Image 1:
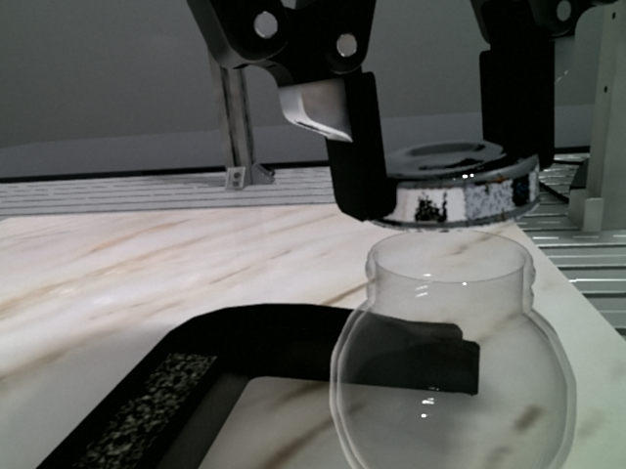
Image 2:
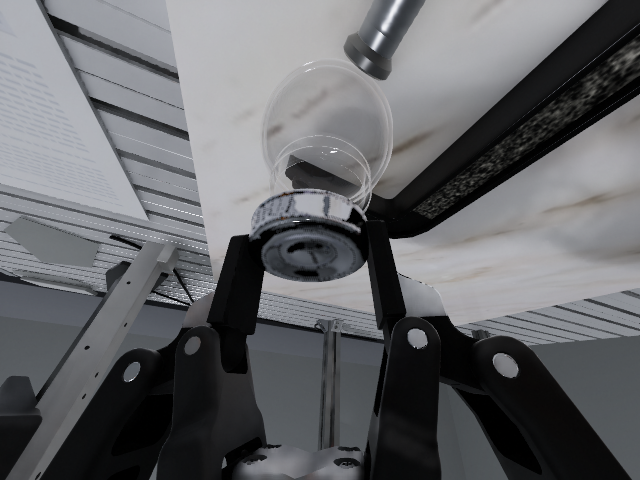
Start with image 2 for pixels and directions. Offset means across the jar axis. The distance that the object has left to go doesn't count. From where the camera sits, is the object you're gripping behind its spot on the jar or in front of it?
Behind
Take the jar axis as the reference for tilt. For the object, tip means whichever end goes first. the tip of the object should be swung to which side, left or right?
right
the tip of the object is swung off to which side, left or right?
left
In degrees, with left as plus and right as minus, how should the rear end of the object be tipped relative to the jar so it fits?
+4°
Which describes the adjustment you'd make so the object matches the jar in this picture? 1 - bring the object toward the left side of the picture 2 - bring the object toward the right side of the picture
2
